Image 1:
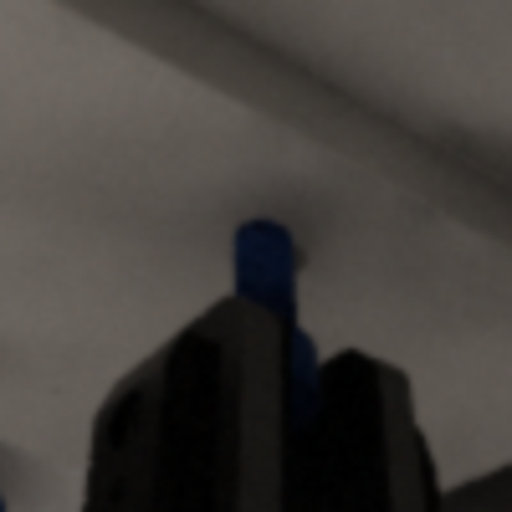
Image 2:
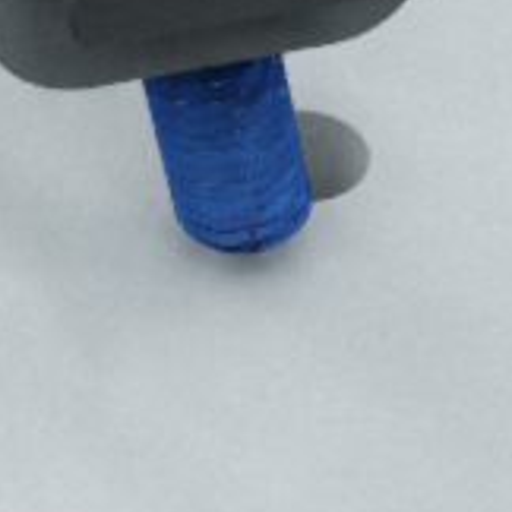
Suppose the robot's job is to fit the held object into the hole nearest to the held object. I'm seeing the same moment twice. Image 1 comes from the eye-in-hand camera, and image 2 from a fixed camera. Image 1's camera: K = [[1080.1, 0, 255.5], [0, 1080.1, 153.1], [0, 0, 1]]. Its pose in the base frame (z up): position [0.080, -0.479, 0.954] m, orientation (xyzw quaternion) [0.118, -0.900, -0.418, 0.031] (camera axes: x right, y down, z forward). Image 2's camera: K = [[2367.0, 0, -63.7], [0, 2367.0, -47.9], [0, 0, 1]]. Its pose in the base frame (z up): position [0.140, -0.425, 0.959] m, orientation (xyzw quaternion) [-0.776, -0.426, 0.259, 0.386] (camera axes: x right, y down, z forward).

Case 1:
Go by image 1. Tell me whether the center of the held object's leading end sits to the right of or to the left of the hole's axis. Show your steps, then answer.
Leading end at (262, 237), hole at (277, 259)
Gap along the axis ≈ 1.7 mm
Pushed straight in, it lands at (263, 227)
Its miss has a component of 15.4 px to the left
Scale that way ≈ 7.05 px/mm
Offset = 15.4 / 7.05 = 2.2 mm
Answer: Left
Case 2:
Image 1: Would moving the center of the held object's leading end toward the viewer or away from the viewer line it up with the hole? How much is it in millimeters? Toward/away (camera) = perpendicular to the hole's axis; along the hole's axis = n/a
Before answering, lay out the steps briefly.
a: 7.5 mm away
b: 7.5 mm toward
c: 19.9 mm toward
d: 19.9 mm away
Image 1: leading end at (262, 237), hole at (277, 259)
Image 2: leading end at (244, 207), hole at (296, 153)
Let g be the gap along the axis, d the offset away from image 1's camera, and s the offset to the right in image 1
s ≈ -2.2 mm
In image 1 it looks -2.9 mm out along the axis: 0.82 g + 0.57 d = -2.9
In image 2 it looks -3.0 mm across the axis (right is positive): 0.63 d - 0.78 s = -3.0
Solving: g = 1.7 mm, d = -7.5 mm
Answer: a
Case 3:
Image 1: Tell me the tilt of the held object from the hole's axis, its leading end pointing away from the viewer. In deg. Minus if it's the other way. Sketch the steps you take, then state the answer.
Leading end at (262, 237)
10 mm back along its center line: (265, 290)
If it were straight, that would be at (259, 299)
The difference has a component of 7.5 px toward the viewer
At about 4.17 px/mm, that's 7.5 / 4.17 = 1.8 mm
Its back end leans asin(1.8 / 10) = 10° that way, so its leading end points away from the viewer
Answer: 10
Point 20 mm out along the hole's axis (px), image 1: (272, 383)
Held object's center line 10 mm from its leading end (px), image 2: (214, 86)
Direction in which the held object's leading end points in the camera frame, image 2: [0.25, 0.75, 0.61]
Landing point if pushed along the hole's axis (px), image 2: (244, 228)
